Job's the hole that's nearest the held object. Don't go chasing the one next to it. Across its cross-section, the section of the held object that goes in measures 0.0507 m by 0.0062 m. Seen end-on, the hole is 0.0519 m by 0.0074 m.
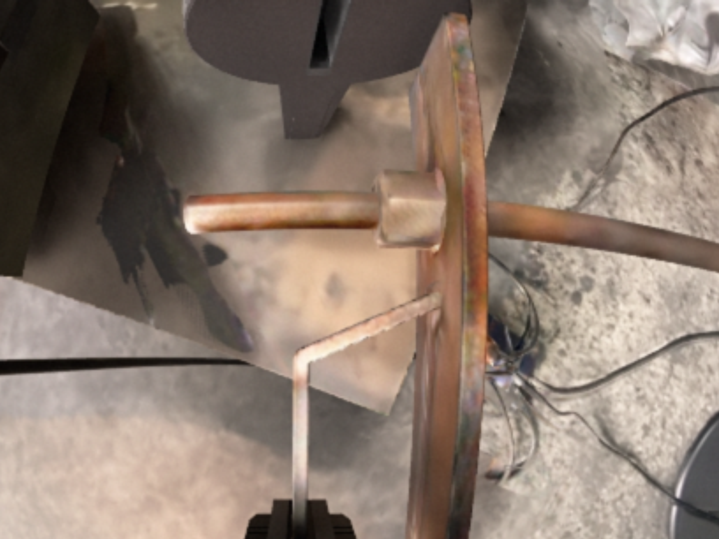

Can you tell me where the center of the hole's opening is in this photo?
[329, 29]
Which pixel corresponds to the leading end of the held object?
[433, 56]
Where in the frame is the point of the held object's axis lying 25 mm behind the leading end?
[441, 130]
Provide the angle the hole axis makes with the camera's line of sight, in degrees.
57.0
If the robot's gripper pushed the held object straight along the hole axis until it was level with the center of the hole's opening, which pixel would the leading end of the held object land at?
[427, 29]
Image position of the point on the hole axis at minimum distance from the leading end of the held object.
[333, 55]
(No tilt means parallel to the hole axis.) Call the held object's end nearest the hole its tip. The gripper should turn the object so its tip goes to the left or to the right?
So the tip goes to the left.
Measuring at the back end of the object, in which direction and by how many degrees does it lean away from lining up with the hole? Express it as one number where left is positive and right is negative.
+3.2°
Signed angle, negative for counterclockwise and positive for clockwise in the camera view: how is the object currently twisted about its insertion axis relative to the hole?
-5.3°
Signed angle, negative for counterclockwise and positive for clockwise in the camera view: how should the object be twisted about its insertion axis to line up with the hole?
5.3°
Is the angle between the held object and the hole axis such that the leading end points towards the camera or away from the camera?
away
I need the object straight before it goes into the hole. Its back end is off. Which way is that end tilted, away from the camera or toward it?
Toward the camera.
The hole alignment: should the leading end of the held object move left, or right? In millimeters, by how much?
29 mm left
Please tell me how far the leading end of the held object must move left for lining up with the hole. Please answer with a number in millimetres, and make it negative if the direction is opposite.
29
